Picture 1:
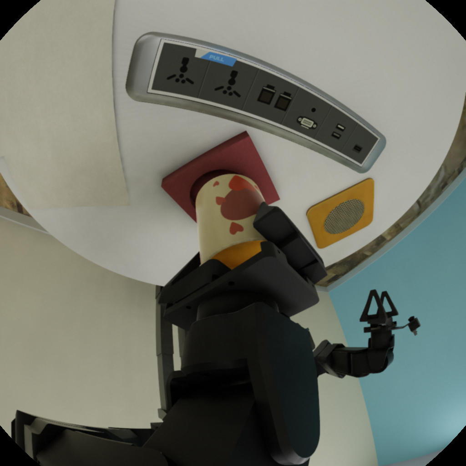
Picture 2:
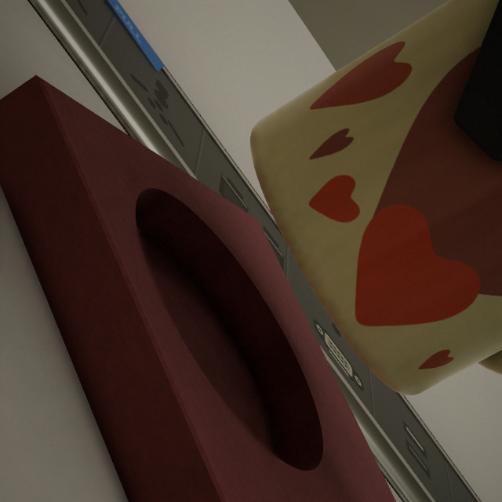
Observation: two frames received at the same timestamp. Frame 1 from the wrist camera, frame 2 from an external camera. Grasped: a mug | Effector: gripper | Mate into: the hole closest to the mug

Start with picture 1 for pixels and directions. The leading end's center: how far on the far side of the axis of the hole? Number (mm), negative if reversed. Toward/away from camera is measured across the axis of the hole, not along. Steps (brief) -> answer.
Picture 1: leading end at [228, 200], hole at [219, 195]
Picture 2: leading end at [329, 261], hole at [233, 326]
Let g be the gap along the axis, d the offset away from picture 1's camera, and s the offset to the right in picture 1
s ≈ 9.3 mm
In picture 1 it looks 8.2 mm out along the axis: 0.61 g + 0.79 d - 0.02 s = 8.2
In picture 2 it looks 29.5 mm out along the axis: 0.96 g - 0.19 d + 0.2 s = 29.5
Solving: g = 26.8 mm, d = -10.1 mm
Answer: -10.1

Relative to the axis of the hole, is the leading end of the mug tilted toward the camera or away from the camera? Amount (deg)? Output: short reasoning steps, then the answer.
Leading end at [228, 200]
50 mm back along its center line: [236, 230]
If it were straight, that would be at [234, 230]
The difference has a component of 0.3 px away from the camera
At about 0.63 px/mm, that's 0.3 / 0.63 = 0.5 mm
Its back end leans asin(0.5 / 50) = 1° that way, so its leading end points toward the camera
Answer: toward, 1 degree

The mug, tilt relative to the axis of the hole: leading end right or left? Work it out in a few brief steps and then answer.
Leading end at [228, 200]
50 mm back along its center line: [236, 230]
If it were straight, that would be at [234, 230]
The difference has a component of 1.4 px right
At about 0.95 px/mm, that's 1.4 / 0.95 = 1.5 mm
Its back end leans asin(1.5 / 50) = 2° that way, so its leading end points left
Answer: left

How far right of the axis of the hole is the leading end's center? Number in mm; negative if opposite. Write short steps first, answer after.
Leading end at [228, 200], hole at [219, 195]
Gap along the axis ≈ 26.8 mm
Pushed straight in, it lands at [225, 187]
Its miss has a component of 7.0 px right
Scale that way ≈ 0.75 px/mm
Offset = 7.0 / 0.75 = 9.3 mm
Answer: 9.3

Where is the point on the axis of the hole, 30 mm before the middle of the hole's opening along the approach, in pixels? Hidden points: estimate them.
[222, 209]

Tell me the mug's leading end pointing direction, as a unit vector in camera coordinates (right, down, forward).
[-0.19, -0.74, 0.65]

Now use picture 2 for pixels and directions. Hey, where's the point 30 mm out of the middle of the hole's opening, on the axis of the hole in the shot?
[333, 264]

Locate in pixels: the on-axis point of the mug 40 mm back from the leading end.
[466, 182]

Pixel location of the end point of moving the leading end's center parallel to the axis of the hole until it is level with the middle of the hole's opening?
[243, 314]

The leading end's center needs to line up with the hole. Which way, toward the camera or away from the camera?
toward

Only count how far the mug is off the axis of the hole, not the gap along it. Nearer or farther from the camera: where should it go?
nearer

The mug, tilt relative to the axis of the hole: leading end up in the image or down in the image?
up
